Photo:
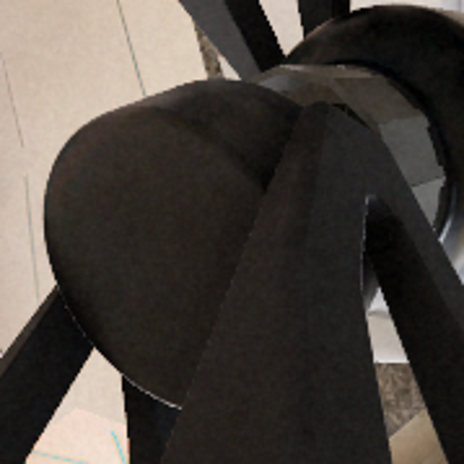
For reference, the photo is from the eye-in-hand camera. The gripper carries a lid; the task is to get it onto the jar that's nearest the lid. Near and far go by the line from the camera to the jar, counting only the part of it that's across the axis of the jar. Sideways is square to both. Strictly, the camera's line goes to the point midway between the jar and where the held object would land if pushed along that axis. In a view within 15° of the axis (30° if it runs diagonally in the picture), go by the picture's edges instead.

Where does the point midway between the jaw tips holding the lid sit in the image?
(225, 193)
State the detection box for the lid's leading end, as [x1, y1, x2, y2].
[124, 76, 386, 354]
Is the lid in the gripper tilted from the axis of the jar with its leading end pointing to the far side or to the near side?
Far side
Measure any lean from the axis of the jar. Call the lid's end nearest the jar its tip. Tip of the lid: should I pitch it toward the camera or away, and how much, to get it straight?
Toward, 3°
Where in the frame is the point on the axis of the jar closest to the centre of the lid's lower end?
(247, 199)
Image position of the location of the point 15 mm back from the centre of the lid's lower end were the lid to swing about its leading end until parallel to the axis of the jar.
(177, 239)
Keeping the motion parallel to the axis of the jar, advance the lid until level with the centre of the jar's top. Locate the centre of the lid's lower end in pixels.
(282, 213)
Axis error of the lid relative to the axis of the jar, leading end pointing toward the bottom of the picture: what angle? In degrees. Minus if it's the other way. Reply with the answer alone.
-13
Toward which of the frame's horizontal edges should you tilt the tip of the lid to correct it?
Toward the bottom edge
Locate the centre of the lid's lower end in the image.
(243, 223)
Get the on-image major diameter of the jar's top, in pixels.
242
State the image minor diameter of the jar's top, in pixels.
201
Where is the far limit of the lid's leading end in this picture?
(136, 247)
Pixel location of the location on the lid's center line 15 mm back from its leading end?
(188, 261)
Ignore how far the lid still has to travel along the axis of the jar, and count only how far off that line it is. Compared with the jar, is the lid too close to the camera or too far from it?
Too far
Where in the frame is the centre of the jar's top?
(286, 190)
